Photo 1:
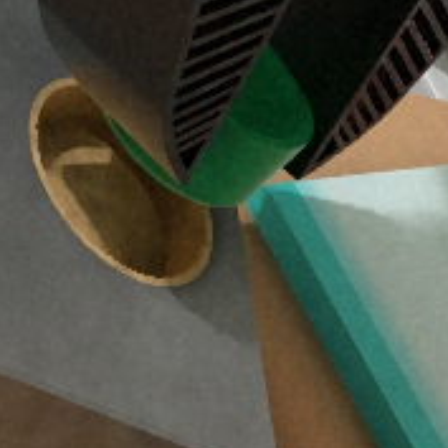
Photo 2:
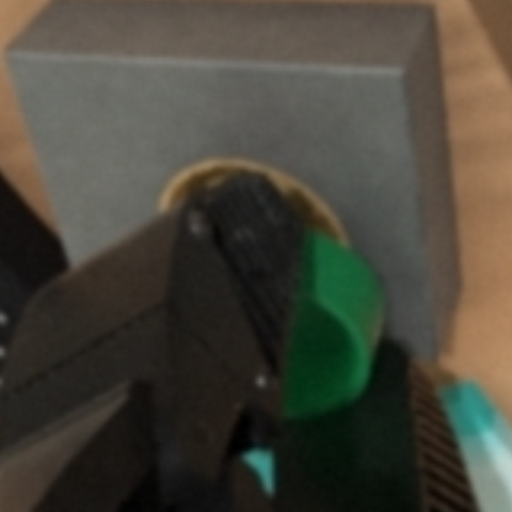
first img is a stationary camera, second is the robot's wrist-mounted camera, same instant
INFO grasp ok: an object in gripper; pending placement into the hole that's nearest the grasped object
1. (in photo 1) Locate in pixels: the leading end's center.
(171, 131)

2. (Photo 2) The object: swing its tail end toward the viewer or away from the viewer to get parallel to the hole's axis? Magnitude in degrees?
Away, 5°

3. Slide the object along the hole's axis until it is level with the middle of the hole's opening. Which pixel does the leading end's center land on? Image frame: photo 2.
(306, 274)

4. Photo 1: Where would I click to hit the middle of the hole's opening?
(124, 177)

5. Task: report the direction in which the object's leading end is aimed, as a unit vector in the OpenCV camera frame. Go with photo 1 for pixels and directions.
[-0.60, 0.68, 0.42]

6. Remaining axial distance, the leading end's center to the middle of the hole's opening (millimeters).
4.7 mm

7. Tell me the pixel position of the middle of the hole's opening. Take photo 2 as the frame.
(253, 242)

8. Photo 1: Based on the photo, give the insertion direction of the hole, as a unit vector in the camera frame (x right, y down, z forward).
[-0.64, 0.60, 0.48]

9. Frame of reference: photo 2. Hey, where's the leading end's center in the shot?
(297, 292)

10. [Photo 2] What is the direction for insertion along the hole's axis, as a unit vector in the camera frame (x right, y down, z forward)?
[0.37, -0.54, 0.76]

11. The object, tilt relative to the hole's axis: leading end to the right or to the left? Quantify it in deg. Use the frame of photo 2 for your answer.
Left, 4°

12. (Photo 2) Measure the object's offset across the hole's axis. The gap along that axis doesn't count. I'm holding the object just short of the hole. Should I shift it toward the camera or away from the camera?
I should shift it toward the camera.

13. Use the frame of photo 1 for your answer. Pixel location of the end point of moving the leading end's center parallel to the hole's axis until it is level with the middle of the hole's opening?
(151, 148)

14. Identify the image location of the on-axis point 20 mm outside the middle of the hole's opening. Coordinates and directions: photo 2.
(210, 320)

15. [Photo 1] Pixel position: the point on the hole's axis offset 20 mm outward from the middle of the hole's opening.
(217, 102)
